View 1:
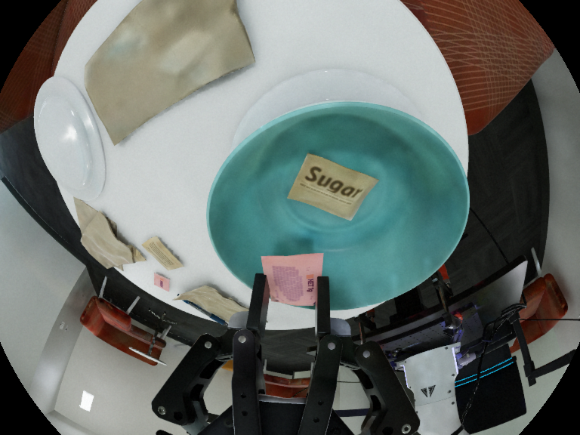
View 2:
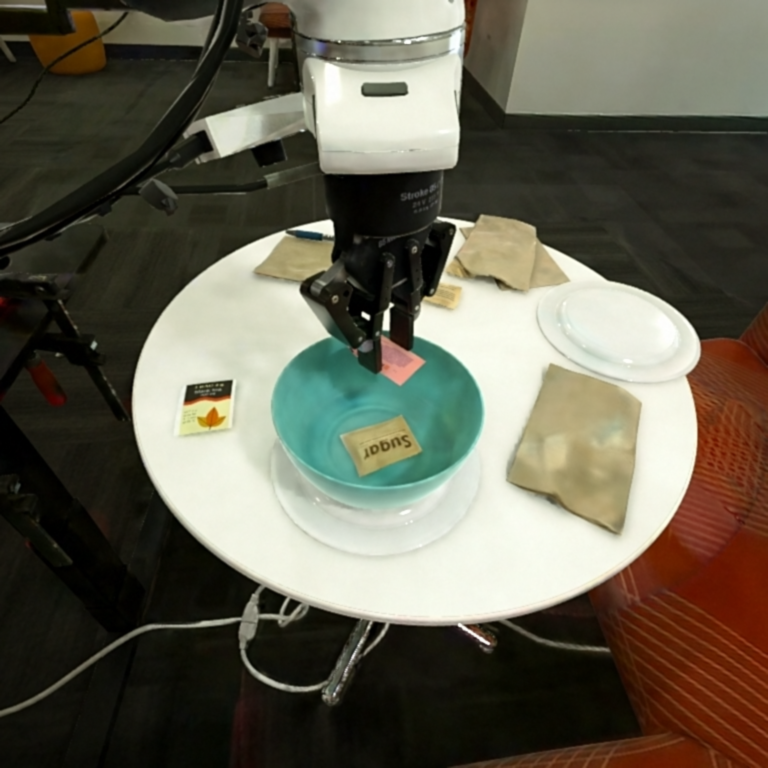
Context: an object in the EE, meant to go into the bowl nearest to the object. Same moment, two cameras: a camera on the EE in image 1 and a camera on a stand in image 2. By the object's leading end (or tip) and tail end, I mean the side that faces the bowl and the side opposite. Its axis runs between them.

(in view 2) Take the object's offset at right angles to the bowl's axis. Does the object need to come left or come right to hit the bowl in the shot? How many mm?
Left, 5 mm
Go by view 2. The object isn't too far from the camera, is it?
Yes, it is.
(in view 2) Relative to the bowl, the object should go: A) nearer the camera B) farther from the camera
A
